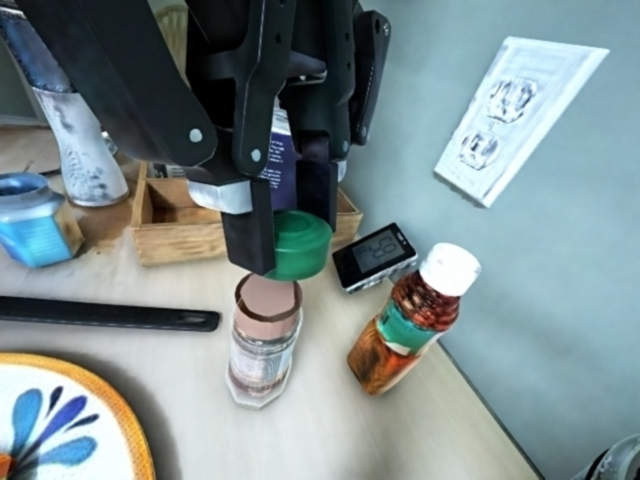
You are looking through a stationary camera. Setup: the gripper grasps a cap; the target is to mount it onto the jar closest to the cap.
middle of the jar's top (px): (269, 291)
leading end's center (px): (286, 255)
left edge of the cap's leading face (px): (245, 253)
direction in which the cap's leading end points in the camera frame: [-0.10, 0.87, 0.48]
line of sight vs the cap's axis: 57 degrees
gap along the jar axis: 23.1 mm
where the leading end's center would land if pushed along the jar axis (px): (281, 286)

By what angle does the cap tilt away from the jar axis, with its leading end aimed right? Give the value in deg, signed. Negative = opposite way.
6

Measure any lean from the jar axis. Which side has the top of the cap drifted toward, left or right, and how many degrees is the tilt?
Left, 6°

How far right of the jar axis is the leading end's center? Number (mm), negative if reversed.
5.8

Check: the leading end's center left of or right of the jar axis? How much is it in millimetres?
right, 5.8 mm

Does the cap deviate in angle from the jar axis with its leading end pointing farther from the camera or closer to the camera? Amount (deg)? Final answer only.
closer, 10 degrees

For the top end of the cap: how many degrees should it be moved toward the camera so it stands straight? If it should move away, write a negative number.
+10°

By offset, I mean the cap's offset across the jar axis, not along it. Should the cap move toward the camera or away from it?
toward

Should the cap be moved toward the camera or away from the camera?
toward the camera
